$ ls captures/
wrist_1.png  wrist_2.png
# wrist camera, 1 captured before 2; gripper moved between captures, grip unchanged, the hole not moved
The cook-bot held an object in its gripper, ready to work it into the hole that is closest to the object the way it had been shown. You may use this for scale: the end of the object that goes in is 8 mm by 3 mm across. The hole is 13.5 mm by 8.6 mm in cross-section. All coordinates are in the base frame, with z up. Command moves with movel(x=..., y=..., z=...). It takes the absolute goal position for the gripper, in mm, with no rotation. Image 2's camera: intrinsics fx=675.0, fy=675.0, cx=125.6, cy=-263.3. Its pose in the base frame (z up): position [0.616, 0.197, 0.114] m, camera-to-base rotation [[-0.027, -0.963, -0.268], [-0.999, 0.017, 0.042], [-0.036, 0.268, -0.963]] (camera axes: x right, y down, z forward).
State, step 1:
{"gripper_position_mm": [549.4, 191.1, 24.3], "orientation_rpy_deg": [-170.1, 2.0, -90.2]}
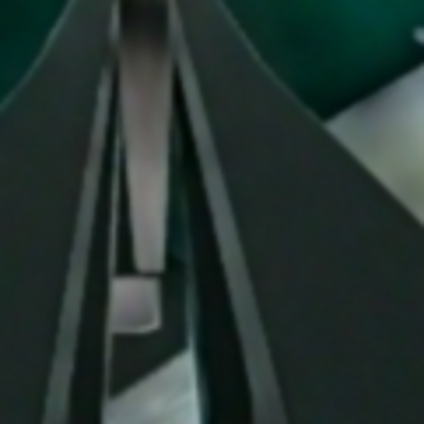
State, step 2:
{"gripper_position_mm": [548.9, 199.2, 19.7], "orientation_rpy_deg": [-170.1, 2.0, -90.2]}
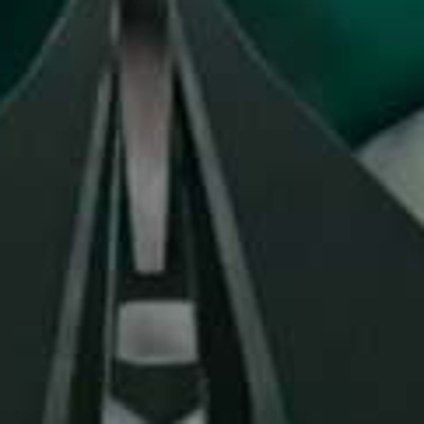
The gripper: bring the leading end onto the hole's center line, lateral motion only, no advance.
movel(x=549.0, y=197.3, z=28.2)

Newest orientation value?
[-170.1, 2.0, -90.2]

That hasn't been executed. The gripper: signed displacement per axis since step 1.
[-0.5, 8.1, -4.6]
